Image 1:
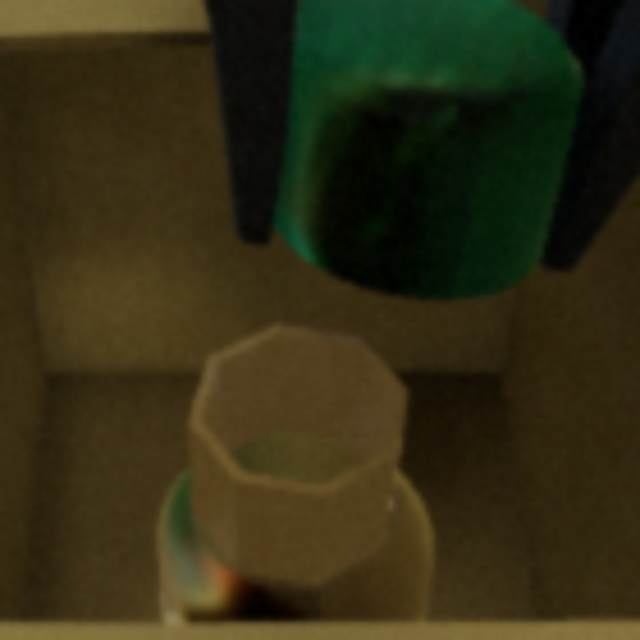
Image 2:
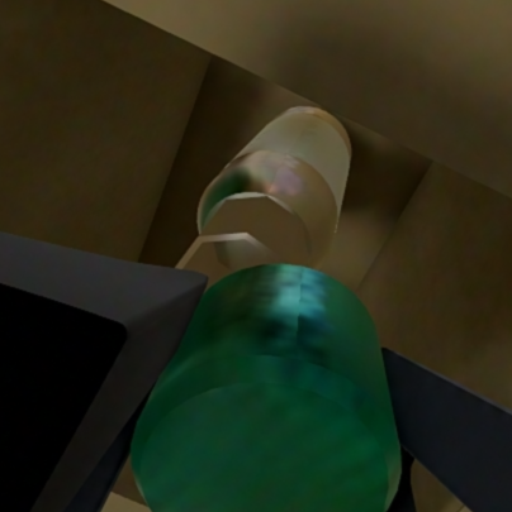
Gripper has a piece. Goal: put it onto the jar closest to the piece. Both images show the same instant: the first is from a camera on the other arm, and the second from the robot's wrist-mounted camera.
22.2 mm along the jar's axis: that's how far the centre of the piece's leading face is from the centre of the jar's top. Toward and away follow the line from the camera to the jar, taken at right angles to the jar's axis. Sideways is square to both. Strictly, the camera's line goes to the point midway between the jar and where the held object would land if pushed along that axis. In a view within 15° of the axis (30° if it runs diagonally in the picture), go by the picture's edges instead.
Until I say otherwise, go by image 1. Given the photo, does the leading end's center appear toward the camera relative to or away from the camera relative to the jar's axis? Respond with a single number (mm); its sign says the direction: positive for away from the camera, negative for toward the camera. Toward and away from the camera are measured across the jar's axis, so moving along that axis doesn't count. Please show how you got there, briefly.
Image 1: leading end at (406, 212), jar at (299, 404)
Image 2: leading end at (281, 351), jar at (234, 286)
Let g be the gap along the axis, d the offset away from image 1's camera, and s the offset to the right in image 1
s ≈ 10.4 mm
In image 1 it looks 22.2 mm out along the axis: 0.65 g + 0.76 d - 0.04 s = 22.2
In image 2 it looks 6.0 mm out along the axis: 0.61 g - 0.79 d + 0.08 s = 6.0
Solving: g = 22.3 mm, d = 10.7 mm
=> 10.7
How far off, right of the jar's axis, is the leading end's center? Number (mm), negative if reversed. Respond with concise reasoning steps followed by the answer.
Leading end at (406, 212), jar at (299, 404)
Gap along the axis ≈ 22.2 mm
Pushed straight on, it lands at (390, 347)
Its miss has a component of 85.8 px right
Scale that way ≈ 8.24 px/mm
Offset = 85.8 / 8.24 = 10.4 mm
=> 10.4
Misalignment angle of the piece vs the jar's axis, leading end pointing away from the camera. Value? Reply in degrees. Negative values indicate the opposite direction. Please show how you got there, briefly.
Leading end at (406, 212)
20 mm back along its center line: (436, 58)
If it were straight, that would be at (421, 68)
The difference has a component of 12.6 px away from the camera
At about 5.54 px/mm, that's 12.6 / 5.54 = 2.3 mm
Its back end leans asin(2.3 / 20) = 7° that way, so its leading end points toward the camera
=> -7
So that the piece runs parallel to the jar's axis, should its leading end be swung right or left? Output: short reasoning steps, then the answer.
Leading end at (406, 212)
20 mm back along its center line: (436, 58)
If it were straight, that would be at (421, 68)
The difference has a component of 14.3 px right
At about 9.64 px/mm, that's 14.3 / 9.64 = 1.5 mm
Its back end leans asin(1.5 / 20) = 4° that way, so its leading end points left
=> Right
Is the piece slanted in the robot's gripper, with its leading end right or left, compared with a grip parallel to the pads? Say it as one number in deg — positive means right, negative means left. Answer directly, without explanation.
0
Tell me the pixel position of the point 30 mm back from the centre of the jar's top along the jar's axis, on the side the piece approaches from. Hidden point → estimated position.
(308, 215)
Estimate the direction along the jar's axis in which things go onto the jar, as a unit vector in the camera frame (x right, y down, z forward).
[0.01, 0.58, 0.81]
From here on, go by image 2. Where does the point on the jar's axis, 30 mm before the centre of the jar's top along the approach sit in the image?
(178, 400)
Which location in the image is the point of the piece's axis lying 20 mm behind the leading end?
(270, 462)
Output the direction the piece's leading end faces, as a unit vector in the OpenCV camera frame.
[-0.02, -0.29, 0.96]
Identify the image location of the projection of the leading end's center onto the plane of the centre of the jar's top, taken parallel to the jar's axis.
(301, 275)
